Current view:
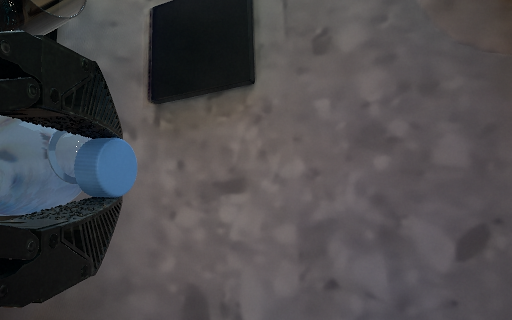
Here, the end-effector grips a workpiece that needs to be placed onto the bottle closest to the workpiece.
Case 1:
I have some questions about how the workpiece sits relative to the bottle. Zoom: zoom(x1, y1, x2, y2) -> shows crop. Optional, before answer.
zoom(20, 100, 150, 230)
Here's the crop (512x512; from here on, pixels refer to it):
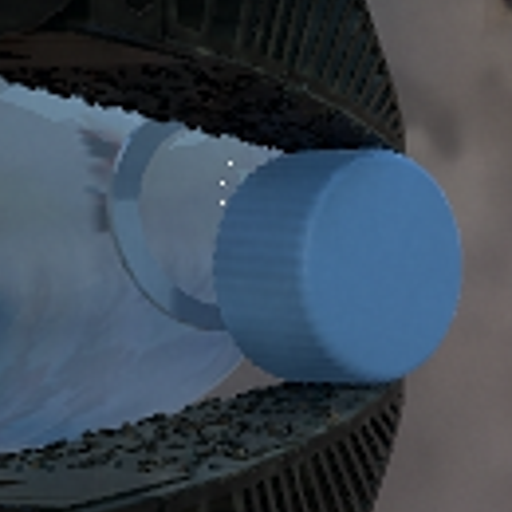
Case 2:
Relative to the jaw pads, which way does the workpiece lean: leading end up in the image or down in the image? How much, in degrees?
0 degrees
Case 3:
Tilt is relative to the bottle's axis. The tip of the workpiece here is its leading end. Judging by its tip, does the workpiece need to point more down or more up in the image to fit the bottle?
down
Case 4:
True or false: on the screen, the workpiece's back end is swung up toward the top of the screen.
False
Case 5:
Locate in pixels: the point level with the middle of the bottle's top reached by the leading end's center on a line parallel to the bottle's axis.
(279, 270)
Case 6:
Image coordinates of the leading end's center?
(305, 266)
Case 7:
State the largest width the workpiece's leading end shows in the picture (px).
230 px
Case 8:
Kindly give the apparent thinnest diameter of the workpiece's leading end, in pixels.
173 px
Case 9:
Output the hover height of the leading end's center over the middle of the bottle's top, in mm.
4.8 mm
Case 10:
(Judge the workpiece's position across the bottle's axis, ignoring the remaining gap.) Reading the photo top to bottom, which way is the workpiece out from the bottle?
Toward the bottom
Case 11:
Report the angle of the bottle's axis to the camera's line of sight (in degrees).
42 degrees
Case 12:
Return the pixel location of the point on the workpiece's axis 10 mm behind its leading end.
(366, 266)
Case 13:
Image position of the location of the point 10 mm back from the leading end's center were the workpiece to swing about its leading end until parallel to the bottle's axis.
(362, 258)
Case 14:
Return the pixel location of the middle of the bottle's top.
(276, 205)
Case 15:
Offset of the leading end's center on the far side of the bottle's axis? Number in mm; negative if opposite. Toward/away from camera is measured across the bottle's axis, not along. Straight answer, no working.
-1.6
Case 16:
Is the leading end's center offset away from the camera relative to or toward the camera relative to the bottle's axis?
Toward
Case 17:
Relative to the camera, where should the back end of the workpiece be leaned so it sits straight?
Toward the camera
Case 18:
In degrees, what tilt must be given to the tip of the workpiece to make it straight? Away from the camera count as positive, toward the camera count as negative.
+3°
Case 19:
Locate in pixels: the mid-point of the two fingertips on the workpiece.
(362, 266)
